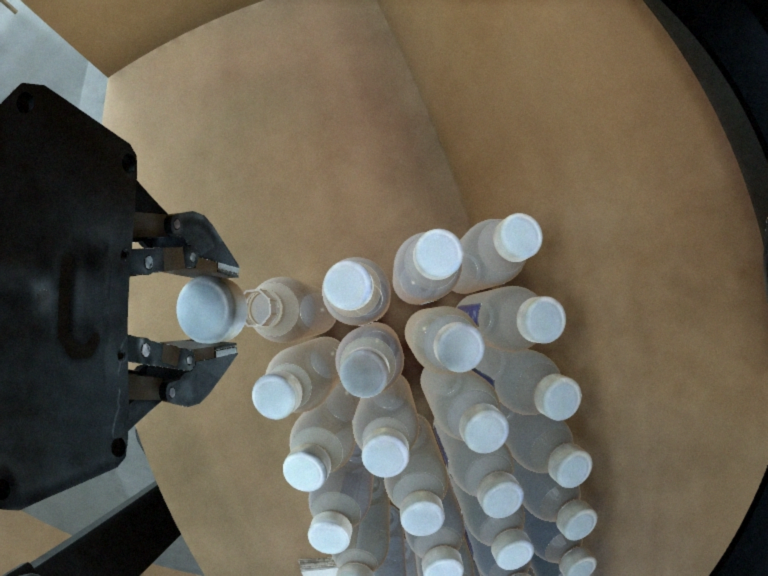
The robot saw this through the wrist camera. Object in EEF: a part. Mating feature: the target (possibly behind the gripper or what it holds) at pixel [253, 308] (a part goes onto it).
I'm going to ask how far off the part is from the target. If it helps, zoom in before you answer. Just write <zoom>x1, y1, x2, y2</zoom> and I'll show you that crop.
<zoom>170, 230, 340, 400</zoom>
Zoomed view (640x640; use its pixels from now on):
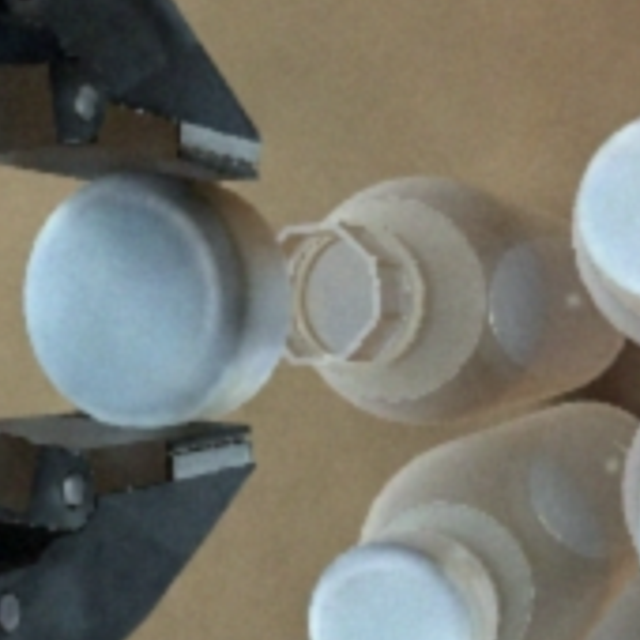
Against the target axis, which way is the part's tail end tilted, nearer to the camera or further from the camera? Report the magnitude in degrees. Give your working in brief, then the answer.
If it were straight, the part would be seen about 28° from end-on
It's seen about 25° from end-on
Its tail end leans 28 - 25 = 3° nearer to the camera, so its leading end points further from the camera
So: 3 degrees nearer
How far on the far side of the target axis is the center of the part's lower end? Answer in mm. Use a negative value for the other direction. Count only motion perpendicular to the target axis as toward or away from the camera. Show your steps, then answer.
Leading end at [184, 299], target at [314, 293]
Gap along the axis ≈ 61.8 mm
Pushed straight on, it lands at [346, 305]
Its miss has a component of 31.9 px nearer to the camera
Scale that way ≈ 5.08 px/mm
Offset = 31.9 / 5.08 = 6.3 mm
So: -6.3
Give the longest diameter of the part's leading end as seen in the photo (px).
243
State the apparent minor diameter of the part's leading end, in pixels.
211
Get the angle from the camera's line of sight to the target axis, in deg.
23
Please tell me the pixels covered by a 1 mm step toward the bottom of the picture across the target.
5.6
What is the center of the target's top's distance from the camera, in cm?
23.9 cm
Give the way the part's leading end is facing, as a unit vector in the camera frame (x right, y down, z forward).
[-0.04, 0.07, 1.00]
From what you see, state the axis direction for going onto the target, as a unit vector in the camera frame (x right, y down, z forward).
[0.02, 0.07, 1.00]
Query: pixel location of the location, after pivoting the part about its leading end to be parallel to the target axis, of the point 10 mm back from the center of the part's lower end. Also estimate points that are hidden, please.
[148, 298]
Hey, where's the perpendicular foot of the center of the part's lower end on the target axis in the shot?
[145, 284]
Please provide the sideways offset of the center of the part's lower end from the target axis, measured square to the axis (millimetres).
6.5
